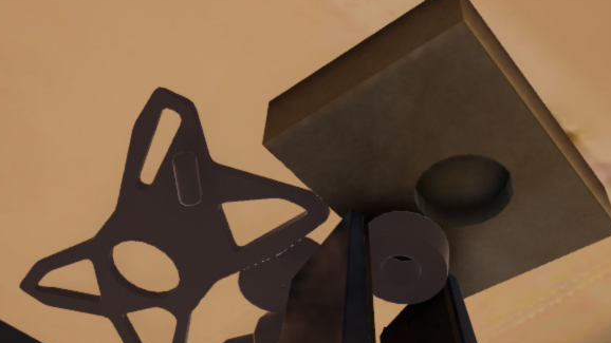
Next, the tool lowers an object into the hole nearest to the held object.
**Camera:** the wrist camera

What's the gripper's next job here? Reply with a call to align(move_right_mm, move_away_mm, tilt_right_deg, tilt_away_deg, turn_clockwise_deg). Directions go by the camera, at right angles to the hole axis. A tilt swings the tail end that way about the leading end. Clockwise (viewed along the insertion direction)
align(16.2, -13.6, 6, 8, 0)
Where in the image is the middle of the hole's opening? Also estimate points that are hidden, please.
[463, 192]
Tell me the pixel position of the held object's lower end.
[403, 245]
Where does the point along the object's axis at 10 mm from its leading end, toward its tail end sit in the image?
[400, 271]
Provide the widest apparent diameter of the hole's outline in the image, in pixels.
100 px
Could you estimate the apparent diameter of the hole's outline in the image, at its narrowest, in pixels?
71 px
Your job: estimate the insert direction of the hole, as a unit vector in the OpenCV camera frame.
[0.03, -0.66, 0.75]
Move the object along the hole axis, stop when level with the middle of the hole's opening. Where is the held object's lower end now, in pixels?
[403, 235]
